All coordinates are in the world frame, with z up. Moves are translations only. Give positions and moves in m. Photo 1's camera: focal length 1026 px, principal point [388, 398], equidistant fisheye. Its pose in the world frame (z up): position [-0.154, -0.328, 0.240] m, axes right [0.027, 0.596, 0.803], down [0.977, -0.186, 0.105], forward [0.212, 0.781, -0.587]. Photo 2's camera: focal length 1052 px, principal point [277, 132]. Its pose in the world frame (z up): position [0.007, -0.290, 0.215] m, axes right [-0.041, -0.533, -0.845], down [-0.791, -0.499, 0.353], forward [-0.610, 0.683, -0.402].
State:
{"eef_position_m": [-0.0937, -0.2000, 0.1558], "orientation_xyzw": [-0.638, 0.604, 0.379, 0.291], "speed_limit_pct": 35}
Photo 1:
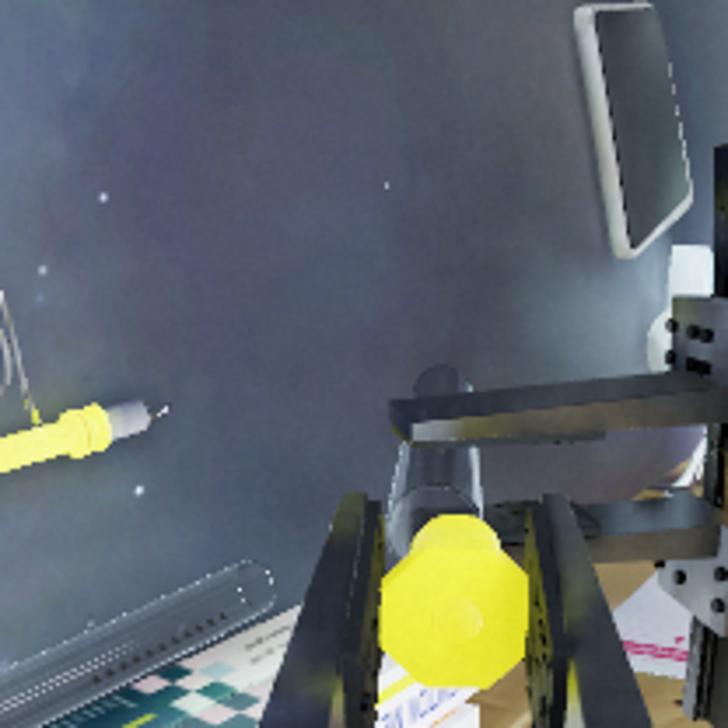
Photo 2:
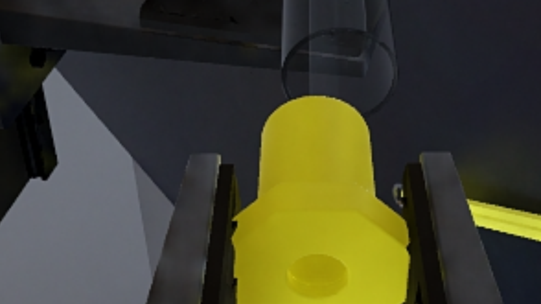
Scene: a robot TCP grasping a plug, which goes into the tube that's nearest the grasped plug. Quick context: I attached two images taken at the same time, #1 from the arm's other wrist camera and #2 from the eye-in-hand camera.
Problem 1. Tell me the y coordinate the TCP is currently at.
-0.2000 m
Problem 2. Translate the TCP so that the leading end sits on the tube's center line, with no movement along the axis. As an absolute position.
[-0.0937, -0.2022, 0.1524]
